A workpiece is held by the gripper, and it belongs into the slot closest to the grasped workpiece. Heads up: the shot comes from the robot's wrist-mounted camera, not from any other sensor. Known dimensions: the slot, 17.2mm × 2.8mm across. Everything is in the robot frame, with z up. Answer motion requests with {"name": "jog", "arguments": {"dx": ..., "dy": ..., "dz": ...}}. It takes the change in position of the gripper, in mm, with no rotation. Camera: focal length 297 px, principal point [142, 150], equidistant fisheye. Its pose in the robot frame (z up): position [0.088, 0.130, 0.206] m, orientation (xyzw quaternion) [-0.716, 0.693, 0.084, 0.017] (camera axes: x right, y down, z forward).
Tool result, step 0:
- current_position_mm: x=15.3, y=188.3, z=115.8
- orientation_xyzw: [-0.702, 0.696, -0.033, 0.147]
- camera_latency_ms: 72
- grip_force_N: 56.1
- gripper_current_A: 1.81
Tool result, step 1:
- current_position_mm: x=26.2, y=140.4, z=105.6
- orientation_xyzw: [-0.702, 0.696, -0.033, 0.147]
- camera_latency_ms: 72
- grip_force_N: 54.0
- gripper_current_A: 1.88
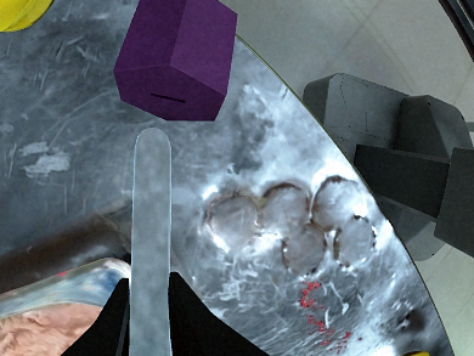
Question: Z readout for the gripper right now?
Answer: 105.6 mm

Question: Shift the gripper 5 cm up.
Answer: {"name": "jog", "arguments": {"dx": 0.0, "dy": 0.0, "dz": 50.0}}
